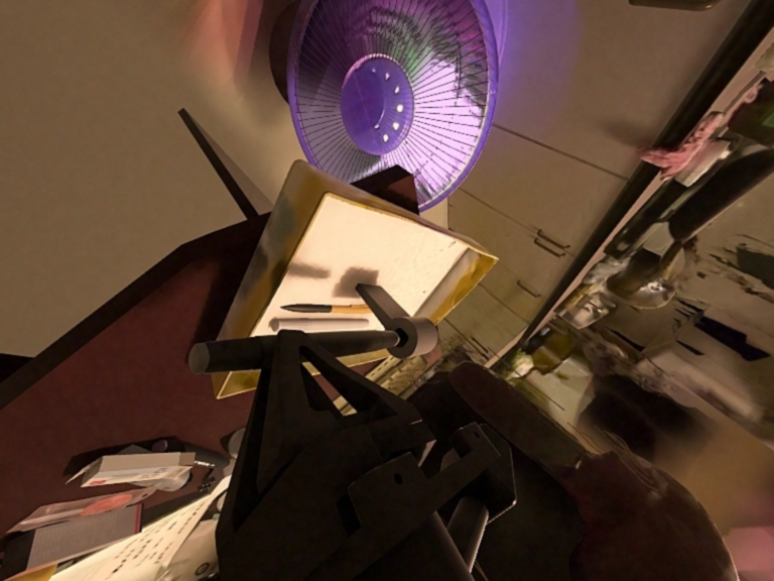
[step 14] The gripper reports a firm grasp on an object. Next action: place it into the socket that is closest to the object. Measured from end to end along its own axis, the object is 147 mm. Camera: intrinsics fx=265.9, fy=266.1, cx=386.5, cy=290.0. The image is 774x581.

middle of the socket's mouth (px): [399, 337]
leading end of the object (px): [394, 338]
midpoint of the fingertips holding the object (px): [284, 340]
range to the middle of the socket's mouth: 25.1 cm
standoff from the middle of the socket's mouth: 18.2 mm
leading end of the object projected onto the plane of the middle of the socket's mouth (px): [405, 337]
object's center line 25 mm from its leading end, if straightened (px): [376, 341]

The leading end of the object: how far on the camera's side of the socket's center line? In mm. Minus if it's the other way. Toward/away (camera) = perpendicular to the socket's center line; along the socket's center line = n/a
6.1

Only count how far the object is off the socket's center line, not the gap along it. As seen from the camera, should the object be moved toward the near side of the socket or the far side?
far

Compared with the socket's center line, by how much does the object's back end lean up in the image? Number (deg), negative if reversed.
1.2

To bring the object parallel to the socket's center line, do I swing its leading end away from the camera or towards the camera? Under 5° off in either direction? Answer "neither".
neither
